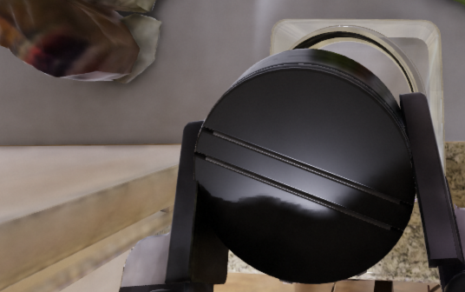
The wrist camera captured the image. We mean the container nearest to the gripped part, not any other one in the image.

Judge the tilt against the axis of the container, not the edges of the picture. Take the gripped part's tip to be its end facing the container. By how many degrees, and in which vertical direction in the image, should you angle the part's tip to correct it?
19° down

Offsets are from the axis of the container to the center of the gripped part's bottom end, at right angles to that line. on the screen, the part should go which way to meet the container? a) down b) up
b

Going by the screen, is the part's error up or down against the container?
The error is down on the screen.

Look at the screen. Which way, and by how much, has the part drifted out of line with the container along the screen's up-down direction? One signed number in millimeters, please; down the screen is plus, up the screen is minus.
+10 mm

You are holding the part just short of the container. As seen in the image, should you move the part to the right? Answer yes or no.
Yes

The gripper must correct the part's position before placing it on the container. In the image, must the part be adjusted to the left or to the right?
To the right

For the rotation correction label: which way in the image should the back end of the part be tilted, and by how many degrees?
Left, 3°

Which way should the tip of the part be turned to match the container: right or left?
Right

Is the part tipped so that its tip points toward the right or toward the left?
Its tip points toward the left.
